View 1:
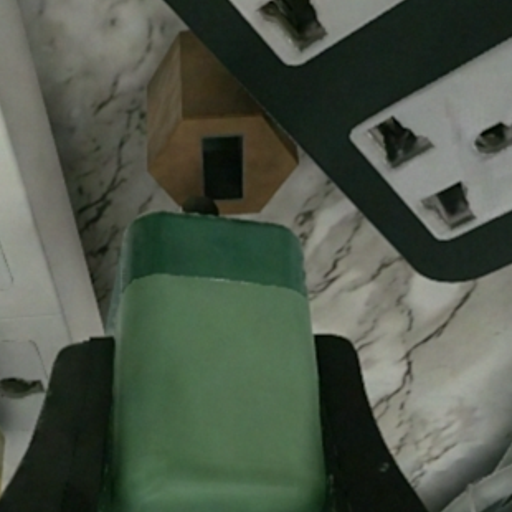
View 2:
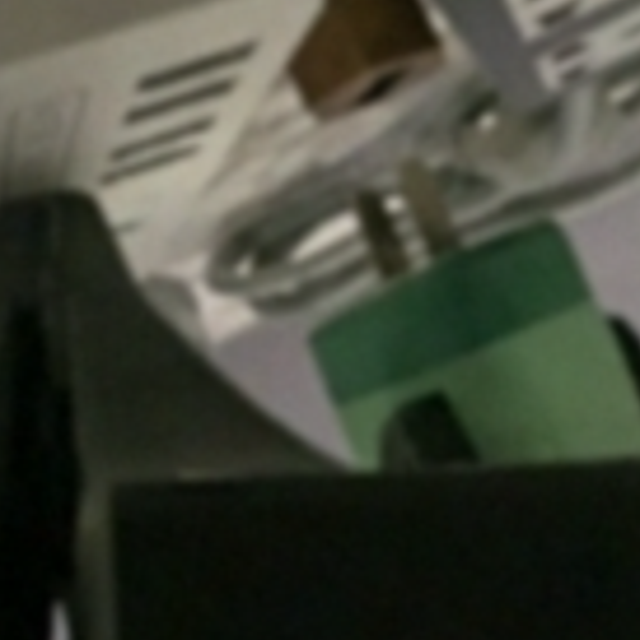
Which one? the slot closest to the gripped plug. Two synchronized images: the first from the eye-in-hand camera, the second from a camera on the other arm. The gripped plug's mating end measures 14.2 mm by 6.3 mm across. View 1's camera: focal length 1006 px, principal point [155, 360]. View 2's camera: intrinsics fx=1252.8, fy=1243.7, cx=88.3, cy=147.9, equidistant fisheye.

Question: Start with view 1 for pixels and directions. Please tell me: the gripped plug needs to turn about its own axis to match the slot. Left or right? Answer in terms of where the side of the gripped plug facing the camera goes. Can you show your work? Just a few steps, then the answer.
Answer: Across its leading end, its midline runs from [176, 223] to [207, 226]
Matched to the slot, that would run from [176, 225] to [207, 224]
So it's rolled about 13° right
So: Left
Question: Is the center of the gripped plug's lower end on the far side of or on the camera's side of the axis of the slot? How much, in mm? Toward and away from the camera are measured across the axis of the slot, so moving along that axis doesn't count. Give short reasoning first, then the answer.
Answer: View 1: leading end at [192, 225], slot at [223, 169]
View 2: leading end at [383, 175], slot at [380, 87]
Let g be the gap along the axis, d the offset away from view 1's camera, and s the offset to the right in view 1
s ≈ -5.8 mm
In view 1 it looks 8.9 mm out along the axis: 0.68 g + 0.73 d + 0.02 s = 8.9
In view 2 it looks 12.2 mm out along the axis: 0.98 g + 0.19 d + 0.1 s = 12.2
Solving: g = 13.0 mm, d = 0.2 mm
So: 0.2 mm to the far side
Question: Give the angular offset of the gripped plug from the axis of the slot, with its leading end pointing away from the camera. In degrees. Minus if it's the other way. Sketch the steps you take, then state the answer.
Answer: If it were straight, the gripped plug would be seen about 46° from end-on
It's seen about 46° from end-on
Its rear end leans 46 - 46 = 0°
So: 0
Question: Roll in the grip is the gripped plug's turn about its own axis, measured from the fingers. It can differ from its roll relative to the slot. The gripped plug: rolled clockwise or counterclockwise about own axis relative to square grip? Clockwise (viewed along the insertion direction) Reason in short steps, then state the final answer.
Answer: Across its leading end, its midline runs from [176, 223] to [207, 226]
Square in the fingers, that would run from [176, 225] to [207, 224]
So it's rolled about 11° clockwise
So: Clockwise
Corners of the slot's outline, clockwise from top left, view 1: [202, 137], [242, 135], [242, 198], [204, 200]
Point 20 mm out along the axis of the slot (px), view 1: [228, 253]
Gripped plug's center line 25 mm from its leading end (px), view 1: [194, 342]
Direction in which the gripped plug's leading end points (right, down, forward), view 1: [0.00, -0.81, 0.59]
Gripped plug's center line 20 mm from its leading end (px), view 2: [435, 296]
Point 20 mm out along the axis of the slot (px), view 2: [433, 204]
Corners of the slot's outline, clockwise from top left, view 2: [378, 75], [416, 63], [381, 99], [345, 111]
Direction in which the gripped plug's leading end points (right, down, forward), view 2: [-0.35, -0.90, 0.26]
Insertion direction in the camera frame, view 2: [-0.36, -0.90, 0.26]
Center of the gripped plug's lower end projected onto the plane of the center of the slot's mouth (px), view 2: [348, 98]
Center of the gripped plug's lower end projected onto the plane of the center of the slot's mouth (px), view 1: [190, 172]
